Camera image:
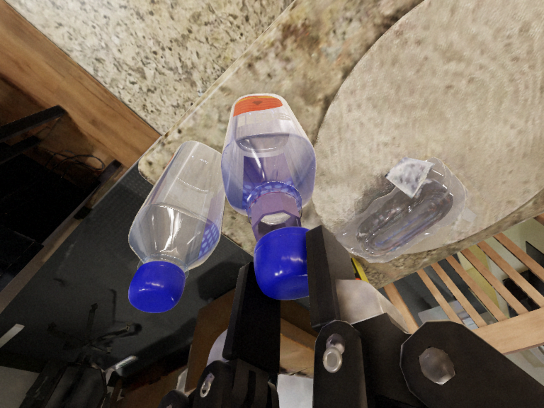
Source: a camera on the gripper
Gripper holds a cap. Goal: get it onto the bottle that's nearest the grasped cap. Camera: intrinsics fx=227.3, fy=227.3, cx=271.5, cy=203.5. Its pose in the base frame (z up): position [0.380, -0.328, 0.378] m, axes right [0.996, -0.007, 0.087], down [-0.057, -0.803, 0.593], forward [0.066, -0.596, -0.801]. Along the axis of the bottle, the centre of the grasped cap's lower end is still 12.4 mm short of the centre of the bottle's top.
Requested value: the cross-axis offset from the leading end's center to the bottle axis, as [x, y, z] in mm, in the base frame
[-3.2, -1.5, 0.0]
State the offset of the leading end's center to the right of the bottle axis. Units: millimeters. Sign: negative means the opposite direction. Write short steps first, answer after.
Leading end at x=287, y=245, bottle at x=277, y=230
Gap along the axis ≈ 12.4 mm
Pushed straight on, it lands at x=283, y=227
Its miss has a component of 6.5 px right
Scale that way ≈ 1.95 px/mm
Offset = 6.5 / 1.95 = 3.3 mm
Answer: 3.3
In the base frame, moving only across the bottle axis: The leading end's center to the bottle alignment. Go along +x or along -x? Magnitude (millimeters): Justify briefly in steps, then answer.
Move right ≈ -3.3 mm, along [0.99, 0.14, 0.00]
Move to the far side ≈ 1.0 mm, along [0.14, -0.99, 0.00]
x: -3.3 × 0.99 + 1.0 × 0.14 = -3.1 mm
Answer: -x, 3.1 mm
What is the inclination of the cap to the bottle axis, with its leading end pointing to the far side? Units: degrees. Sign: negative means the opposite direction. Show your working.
Leading end at x=287, y=245
20 mm back along its center line: x=295, y=287
If it were straight, that would be at x=294, y=282
The difference has a component of 5.3 px to the far side
At about 1.44 px/mm, that's 5.3 / 1.44 = 3.7 mm
Its rear end leans asin(3.7 / 20) = 11° that way, so its leading end points to the near side
Answer: -11
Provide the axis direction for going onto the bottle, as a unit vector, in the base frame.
[0.00, 0.00, -1.00]
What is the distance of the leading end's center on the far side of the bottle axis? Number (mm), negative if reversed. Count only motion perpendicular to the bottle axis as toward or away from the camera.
-1.0
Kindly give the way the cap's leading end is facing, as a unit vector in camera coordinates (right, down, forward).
[-0.12, -0.73, 0.68]
